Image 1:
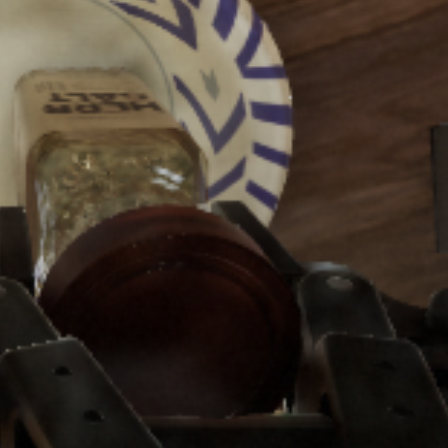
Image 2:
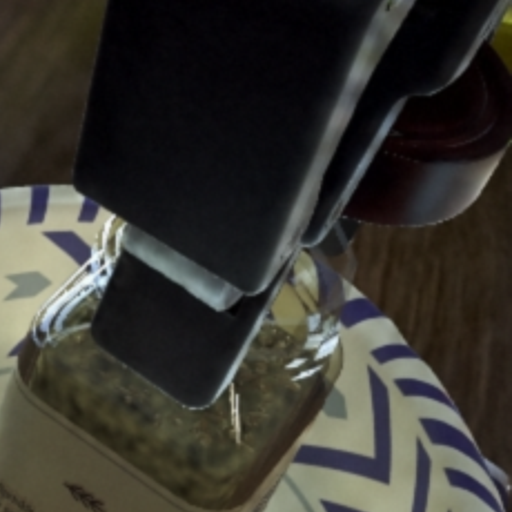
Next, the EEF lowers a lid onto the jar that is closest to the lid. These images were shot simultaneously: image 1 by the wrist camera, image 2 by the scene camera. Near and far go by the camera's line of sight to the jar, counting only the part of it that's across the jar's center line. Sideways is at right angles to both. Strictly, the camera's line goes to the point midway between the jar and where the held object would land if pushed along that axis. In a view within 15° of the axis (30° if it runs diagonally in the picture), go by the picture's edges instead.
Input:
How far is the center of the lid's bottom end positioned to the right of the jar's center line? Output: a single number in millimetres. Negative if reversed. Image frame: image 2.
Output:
6

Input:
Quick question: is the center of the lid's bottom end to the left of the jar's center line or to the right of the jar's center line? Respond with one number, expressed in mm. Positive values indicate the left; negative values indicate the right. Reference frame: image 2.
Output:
-6
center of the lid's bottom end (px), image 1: [155, 315]
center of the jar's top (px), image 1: [138, 272]
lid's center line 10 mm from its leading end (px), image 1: [169, 346]
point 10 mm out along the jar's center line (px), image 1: [148, 296]
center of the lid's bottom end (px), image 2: [341, 122]
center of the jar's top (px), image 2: [241, 235]
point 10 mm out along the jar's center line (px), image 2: [264, 188]
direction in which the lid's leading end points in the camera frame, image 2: [-0.24, 0.68, 0.69]
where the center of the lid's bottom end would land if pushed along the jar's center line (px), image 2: [278, 245]
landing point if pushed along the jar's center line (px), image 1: [126, 251]

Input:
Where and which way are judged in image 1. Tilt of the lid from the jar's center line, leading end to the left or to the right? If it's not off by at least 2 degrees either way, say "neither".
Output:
neither
